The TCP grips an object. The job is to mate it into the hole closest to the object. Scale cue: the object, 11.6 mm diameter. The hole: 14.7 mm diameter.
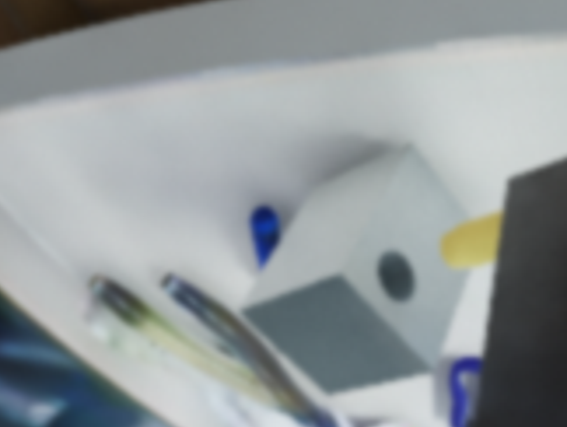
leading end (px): [444, 252]
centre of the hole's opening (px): [396, 276]
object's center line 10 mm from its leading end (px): [477, 242]
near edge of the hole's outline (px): [380, 282]
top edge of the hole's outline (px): [388, 250]
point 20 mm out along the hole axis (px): [453, 257]
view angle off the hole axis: 49°
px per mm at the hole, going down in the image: 3.7
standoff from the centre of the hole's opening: 20.1 mm
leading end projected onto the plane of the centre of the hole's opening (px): [388, 272]

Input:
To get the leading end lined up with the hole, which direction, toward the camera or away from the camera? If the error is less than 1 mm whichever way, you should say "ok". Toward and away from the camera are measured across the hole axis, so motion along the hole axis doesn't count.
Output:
away

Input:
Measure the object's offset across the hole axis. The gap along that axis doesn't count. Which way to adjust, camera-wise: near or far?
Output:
Far.
